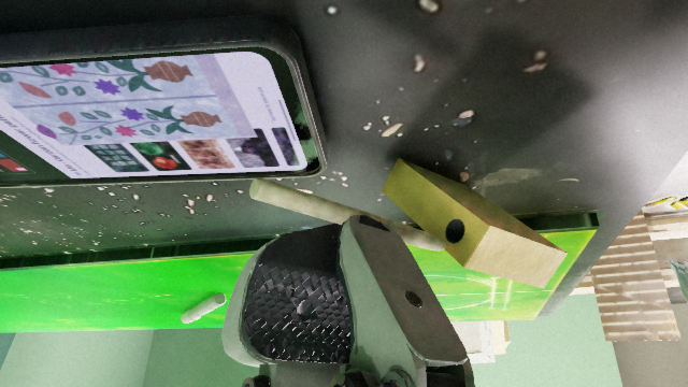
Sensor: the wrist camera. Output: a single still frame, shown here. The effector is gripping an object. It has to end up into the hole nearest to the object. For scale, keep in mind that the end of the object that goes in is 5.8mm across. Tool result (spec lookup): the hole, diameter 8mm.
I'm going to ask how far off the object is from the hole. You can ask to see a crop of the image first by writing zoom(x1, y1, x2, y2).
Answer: zoom(380, 190, 490, 300)
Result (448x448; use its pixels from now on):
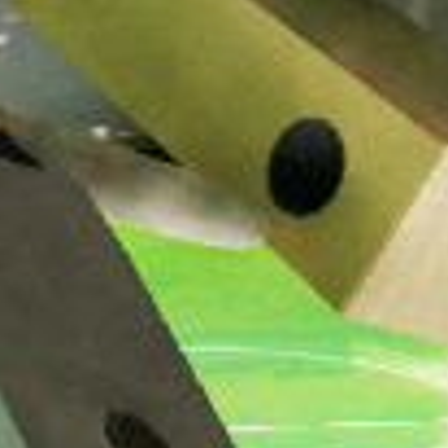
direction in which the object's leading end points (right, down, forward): [0.81, 0.28, 0.52]
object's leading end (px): (259,228)
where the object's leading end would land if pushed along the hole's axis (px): (272,231)
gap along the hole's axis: 1.6 mm
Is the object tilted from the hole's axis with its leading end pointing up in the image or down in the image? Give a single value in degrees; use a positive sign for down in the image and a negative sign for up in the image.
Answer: +0.5
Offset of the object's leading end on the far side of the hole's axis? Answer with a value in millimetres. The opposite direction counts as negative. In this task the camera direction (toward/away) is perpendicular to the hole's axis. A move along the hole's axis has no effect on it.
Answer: +1.5
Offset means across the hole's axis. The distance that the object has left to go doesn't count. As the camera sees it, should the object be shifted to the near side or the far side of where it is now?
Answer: the near side
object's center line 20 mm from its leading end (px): (87,174)
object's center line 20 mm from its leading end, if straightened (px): (87,177)
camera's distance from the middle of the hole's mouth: 15.4 cm
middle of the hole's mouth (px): (305,167)
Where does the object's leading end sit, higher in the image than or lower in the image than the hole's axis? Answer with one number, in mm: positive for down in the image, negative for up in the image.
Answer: +6.1
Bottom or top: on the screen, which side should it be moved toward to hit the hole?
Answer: top
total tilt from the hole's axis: 0.6°
